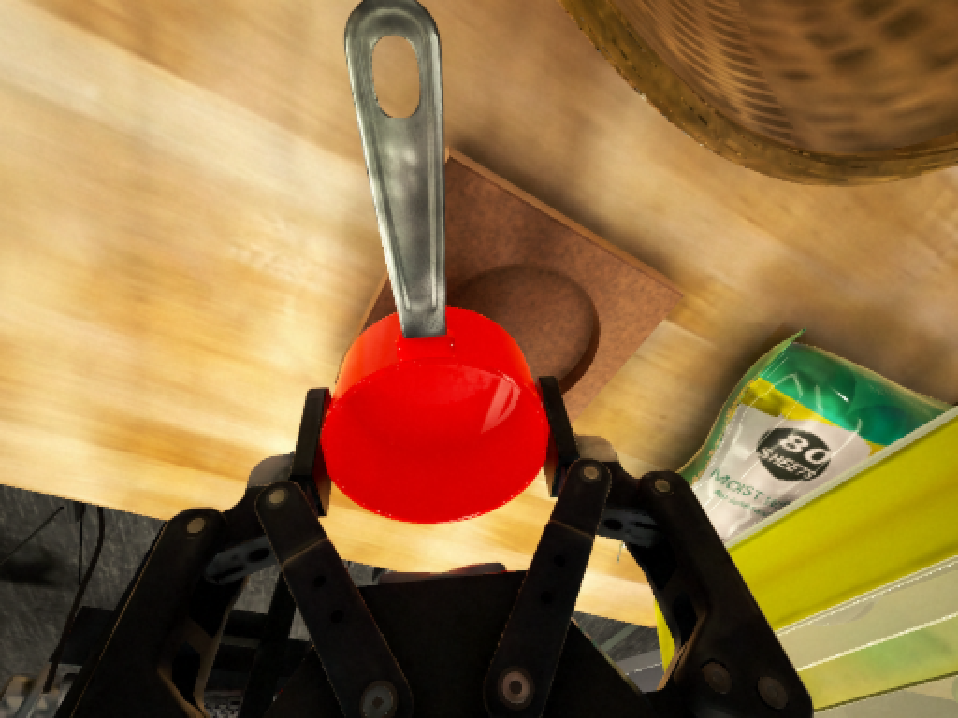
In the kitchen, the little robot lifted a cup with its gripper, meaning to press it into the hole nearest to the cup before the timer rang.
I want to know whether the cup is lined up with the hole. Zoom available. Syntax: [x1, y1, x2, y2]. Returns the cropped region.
[170, 110, 750, 690]
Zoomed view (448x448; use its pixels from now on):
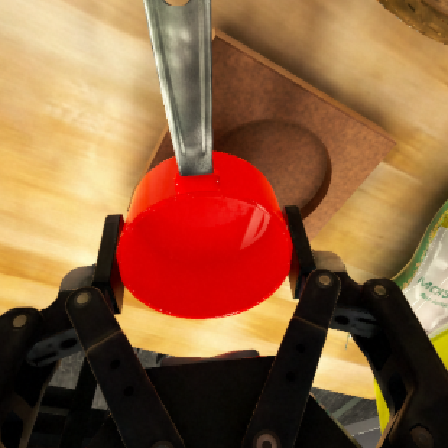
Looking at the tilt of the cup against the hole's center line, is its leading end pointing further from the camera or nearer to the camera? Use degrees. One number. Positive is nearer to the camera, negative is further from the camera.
0
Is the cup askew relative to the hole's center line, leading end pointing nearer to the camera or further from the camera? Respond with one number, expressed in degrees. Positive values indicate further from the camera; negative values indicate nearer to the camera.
0
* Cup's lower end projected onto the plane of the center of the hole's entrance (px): [205, 187]
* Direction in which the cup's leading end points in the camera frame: [-0.09, -0.56, 0.82]
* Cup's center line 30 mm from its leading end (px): [206, 255]
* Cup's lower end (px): [205, 212]
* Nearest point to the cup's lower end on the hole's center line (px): [272, 206]
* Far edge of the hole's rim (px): [269, 232]
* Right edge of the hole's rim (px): [332, 172]
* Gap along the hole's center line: 22.7 mm
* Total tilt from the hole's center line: 1 degree
